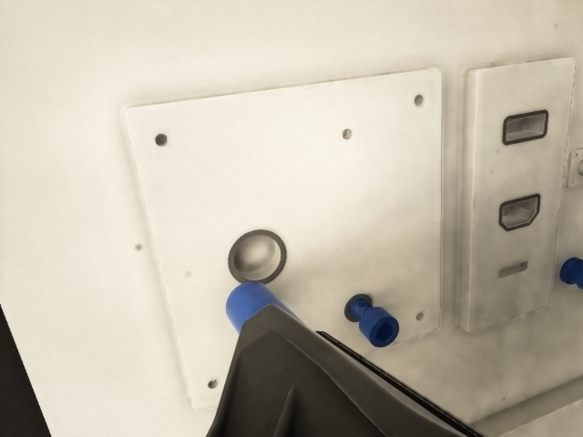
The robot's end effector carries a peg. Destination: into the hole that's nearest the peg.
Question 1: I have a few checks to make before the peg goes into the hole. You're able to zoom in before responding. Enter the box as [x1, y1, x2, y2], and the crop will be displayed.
[190, 200, 340, 350]
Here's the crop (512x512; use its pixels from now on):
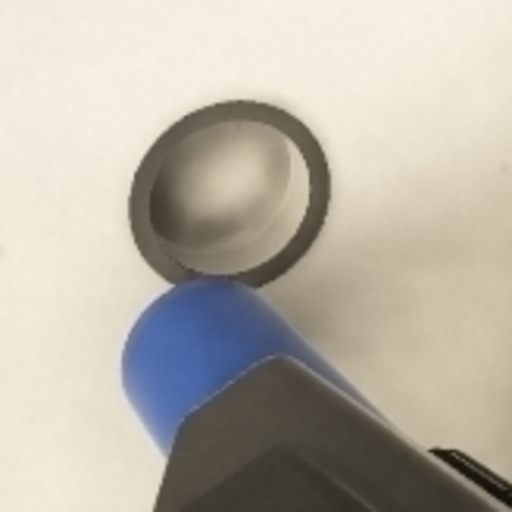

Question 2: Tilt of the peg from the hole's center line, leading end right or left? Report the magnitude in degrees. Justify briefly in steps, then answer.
Leading end at [201, 356]
10 mm back along its center line: [236, 399]
If it were straight, that would be at [230, 409]
The difference has a component of 6.7 px right
At about 11.2 px/mm, that's 6.7 / 11.2 = 0.6 mm
Its back end leans asin(0.6 / 10) = 3° that way, so its leading end points left
Answer: 3° left

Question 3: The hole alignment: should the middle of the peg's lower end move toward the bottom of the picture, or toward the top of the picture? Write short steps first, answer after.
Leading end at [201, 356], hole at [231, 199]
Gap along the axis ≈ 13.8 mm
Pushed straight in, it lands at [167, 294]
Its miss has a component of 84.6 px toward the bottom of the picture
Scale that way ≈ 8.98 px/mm
Offset = 84.6 / 8.98 = 9.4 mm
Answer: up

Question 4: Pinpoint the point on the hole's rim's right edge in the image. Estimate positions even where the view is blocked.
[312, 188]

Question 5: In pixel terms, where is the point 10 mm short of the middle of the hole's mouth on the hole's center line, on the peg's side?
[260, 238]

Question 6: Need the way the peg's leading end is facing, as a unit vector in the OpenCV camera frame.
[-0.39, -0.19, 0.90]

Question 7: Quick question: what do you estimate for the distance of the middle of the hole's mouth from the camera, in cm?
15.0 cm

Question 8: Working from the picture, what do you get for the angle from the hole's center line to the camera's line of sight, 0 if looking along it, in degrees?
27
